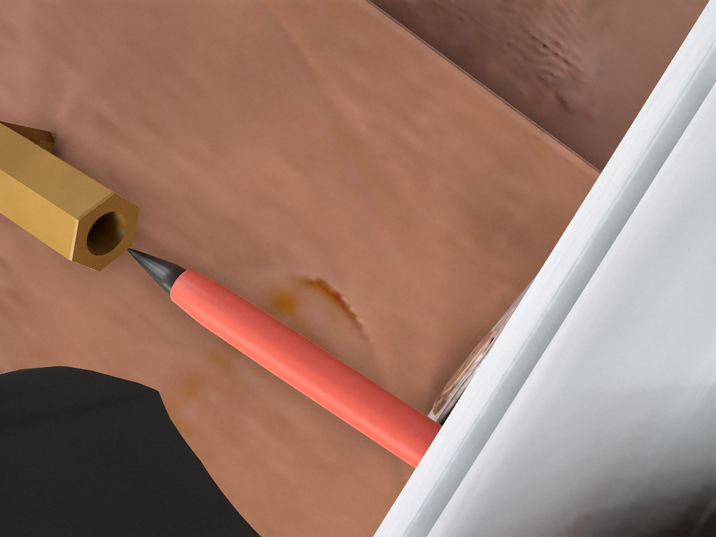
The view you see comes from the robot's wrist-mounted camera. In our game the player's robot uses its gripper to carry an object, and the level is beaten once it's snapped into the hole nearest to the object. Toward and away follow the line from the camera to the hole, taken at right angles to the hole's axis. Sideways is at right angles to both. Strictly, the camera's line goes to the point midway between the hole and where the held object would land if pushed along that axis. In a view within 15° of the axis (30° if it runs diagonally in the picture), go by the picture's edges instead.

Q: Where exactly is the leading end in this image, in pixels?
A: [128, 249]
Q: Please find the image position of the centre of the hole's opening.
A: [106, 233]
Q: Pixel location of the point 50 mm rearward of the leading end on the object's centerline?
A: [332, 383]
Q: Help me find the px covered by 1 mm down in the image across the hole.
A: 5.1
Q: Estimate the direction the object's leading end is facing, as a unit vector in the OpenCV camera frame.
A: [-0.84, -0.52, 0.19]
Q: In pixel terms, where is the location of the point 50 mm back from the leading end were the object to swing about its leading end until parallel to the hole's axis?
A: [323, 375]
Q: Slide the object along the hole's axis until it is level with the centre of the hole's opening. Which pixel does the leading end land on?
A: [118, 243]
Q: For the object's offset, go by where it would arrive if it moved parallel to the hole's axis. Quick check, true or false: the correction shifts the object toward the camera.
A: True
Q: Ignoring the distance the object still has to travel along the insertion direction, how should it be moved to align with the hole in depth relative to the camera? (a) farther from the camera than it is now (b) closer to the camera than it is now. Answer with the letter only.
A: b
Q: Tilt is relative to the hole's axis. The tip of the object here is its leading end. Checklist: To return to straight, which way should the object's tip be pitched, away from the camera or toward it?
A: The tip should be pitched 10° away from the camera.
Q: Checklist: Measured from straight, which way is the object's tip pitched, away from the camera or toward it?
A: The tip is pitched 10° toward the camera.
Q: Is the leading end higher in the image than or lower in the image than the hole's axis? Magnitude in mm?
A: 0 mm
